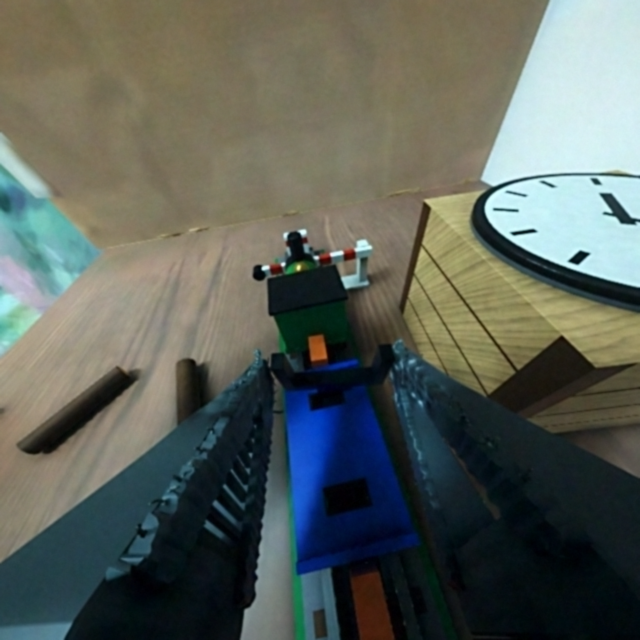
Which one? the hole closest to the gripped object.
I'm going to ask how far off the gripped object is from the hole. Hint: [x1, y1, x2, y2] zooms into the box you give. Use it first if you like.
[280, 300, 390, 410]
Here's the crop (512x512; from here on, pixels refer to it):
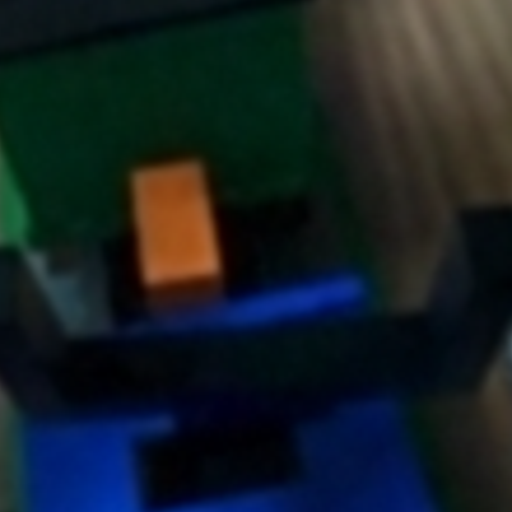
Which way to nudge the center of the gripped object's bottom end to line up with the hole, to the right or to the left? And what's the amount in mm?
Left, 6.4 mm
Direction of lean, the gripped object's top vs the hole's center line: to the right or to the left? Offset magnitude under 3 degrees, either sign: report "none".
none
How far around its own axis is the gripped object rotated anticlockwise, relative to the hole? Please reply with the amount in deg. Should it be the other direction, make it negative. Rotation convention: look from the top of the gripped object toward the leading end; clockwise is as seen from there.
-8
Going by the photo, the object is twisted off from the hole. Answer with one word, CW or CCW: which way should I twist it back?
CCW
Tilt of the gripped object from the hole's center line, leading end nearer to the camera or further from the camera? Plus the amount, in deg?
Further, 7 degrees
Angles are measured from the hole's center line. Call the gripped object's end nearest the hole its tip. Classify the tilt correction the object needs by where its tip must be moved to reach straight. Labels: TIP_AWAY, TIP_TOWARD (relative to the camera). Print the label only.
TIP_TOWARD
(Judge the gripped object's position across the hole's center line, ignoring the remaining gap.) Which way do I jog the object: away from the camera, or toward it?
away
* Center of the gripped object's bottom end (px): (252, 400)
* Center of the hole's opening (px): (216, 459)
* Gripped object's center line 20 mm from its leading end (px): (246, 346)
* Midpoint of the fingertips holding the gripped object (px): (243, 304)
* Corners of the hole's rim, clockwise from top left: (137, 443), (281, 410), (297, 475), (147, 509)
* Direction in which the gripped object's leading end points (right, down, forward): [0.08, 0.55, 0.83]
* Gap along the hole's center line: 19.7 mm
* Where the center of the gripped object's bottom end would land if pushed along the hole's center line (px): (261, 457)
